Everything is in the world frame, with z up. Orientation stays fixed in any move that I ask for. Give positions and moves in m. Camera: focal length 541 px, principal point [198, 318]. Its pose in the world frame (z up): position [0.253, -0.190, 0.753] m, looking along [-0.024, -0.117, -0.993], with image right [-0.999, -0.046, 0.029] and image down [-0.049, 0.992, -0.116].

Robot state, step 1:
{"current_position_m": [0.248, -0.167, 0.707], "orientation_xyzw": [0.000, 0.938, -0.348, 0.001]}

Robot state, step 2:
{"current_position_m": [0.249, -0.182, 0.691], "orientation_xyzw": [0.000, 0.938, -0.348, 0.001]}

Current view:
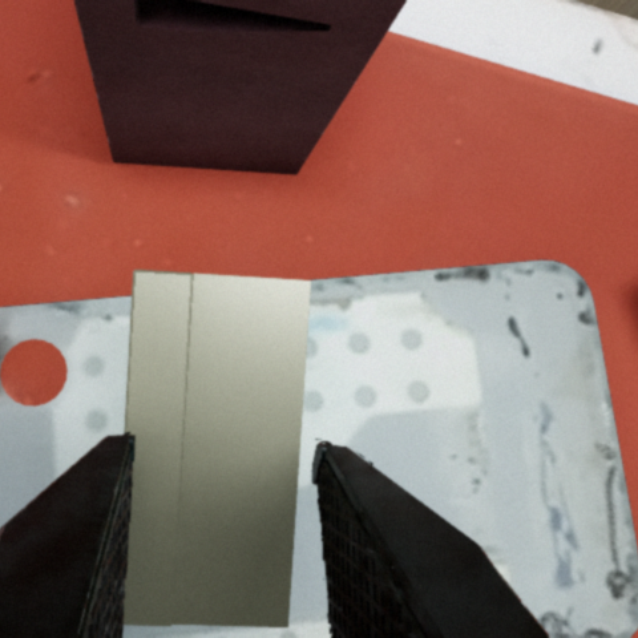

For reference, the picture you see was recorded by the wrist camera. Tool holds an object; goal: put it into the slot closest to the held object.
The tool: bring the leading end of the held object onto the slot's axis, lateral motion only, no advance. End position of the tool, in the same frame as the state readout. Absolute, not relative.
[0.249, -0.182, 0.689]
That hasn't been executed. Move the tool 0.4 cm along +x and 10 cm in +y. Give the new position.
[0.253, -0.082, 0.691]
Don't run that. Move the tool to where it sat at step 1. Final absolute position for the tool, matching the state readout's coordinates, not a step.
[0.248, -0.167, 0.707]
